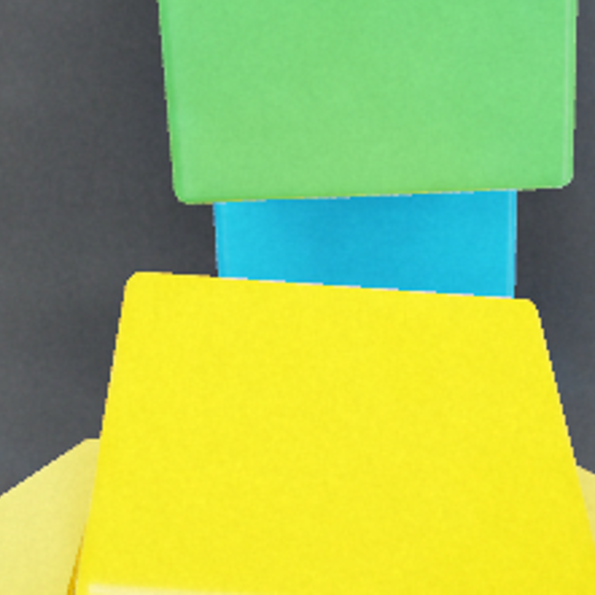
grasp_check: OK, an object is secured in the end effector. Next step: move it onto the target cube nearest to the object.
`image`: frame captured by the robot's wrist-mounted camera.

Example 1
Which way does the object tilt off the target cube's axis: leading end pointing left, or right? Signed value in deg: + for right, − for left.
1
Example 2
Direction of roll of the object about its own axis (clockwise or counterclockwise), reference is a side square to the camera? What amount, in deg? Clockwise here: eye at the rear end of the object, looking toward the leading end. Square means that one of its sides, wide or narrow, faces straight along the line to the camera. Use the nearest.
6 degrees clockwise
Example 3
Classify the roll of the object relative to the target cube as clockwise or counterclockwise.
clockwise
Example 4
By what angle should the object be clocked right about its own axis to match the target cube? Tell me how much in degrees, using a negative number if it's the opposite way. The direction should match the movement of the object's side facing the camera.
-6
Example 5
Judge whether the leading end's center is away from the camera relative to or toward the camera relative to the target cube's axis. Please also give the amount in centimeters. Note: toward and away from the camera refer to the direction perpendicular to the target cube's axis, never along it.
0.09 cm toward
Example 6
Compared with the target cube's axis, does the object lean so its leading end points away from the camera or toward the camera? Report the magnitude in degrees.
3 degrees toward
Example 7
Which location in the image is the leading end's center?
(315, 438)
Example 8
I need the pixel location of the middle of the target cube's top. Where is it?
(365, 216)
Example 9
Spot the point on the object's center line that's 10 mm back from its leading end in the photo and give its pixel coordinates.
(317, 538)
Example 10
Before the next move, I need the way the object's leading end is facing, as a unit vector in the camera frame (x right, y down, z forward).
[0.03, -0.40, 0.92]
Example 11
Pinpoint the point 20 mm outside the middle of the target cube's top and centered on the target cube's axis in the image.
(381, 337)
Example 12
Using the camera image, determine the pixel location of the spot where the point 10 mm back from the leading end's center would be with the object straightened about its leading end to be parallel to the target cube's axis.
(320, 532)
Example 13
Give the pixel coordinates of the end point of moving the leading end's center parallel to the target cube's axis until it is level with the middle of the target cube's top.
(303, 213)
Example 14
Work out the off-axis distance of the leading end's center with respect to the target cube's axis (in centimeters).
0.61
